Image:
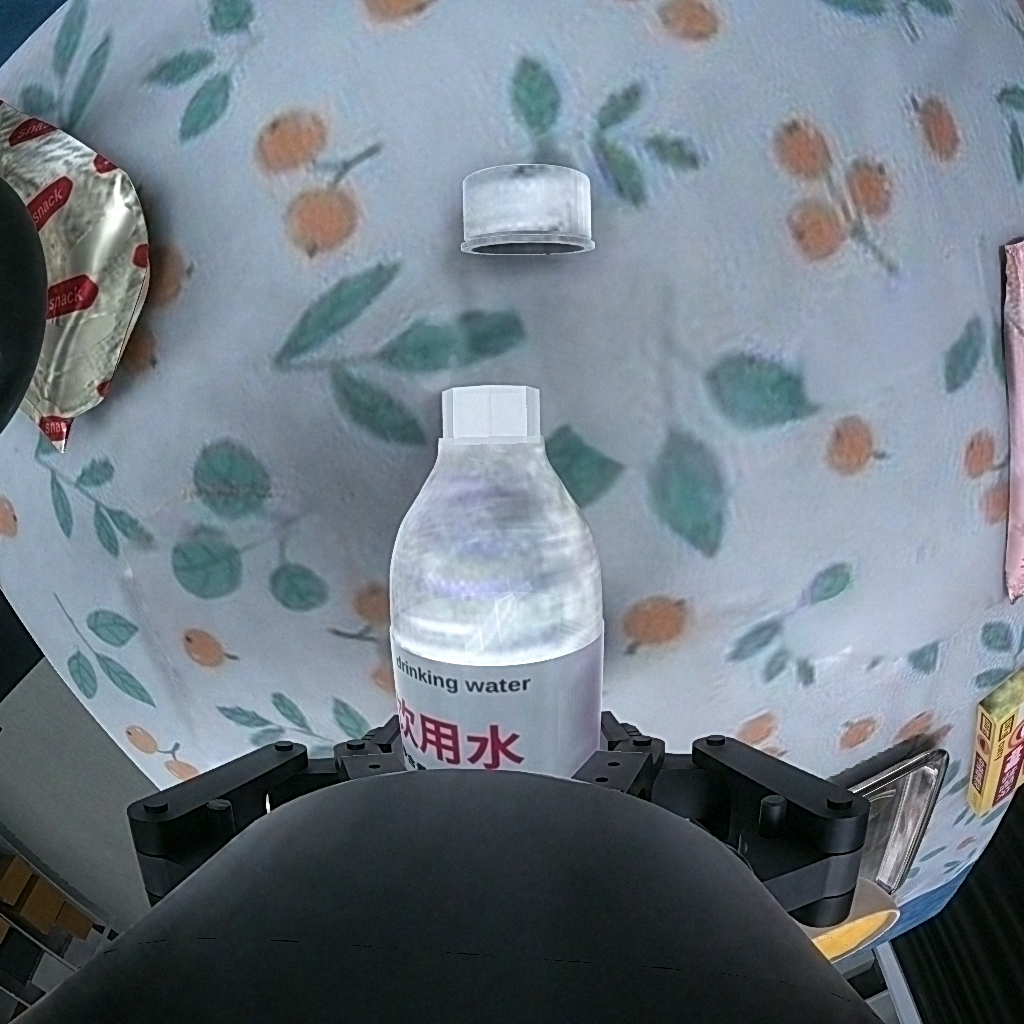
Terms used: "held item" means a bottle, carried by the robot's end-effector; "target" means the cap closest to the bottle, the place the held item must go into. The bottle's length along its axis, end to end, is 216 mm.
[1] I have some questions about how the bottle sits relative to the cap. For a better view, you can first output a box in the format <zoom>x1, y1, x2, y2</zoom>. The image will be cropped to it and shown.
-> <zoom>130, 140, 710, 720</zoom>
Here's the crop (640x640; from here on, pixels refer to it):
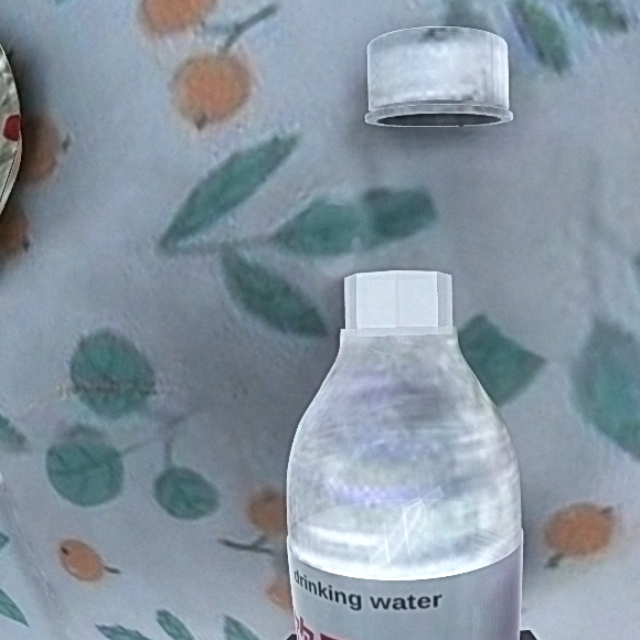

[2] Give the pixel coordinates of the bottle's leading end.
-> [397, 275]

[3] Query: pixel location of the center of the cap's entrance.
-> [439, 120]

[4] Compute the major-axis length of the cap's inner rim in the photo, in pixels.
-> 124 px

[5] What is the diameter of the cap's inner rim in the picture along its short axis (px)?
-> 13 px

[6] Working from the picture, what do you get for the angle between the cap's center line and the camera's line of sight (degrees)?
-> 83.8°

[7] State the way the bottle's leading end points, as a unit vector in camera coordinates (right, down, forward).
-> [-0.02, -0.99, -0.14]

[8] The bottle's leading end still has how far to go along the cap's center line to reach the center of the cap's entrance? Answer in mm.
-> 36.0 mm

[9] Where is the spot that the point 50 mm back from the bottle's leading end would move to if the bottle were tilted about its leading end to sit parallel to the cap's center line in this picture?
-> [404, 463]

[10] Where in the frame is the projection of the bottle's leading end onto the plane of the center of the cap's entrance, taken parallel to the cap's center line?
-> [393, 125]

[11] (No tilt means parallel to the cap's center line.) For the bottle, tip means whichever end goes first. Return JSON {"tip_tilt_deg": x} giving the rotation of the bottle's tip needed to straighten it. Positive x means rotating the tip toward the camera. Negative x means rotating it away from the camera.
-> {"tip_tilt_deg": 14.3}

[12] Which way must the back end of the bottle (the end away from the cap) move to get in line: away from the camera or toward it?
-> Away from the camera

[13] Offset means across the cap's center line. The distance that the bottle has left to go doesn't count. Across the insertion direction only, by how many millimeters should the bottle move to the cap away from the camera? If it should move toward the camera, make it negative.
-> -8.9 mm
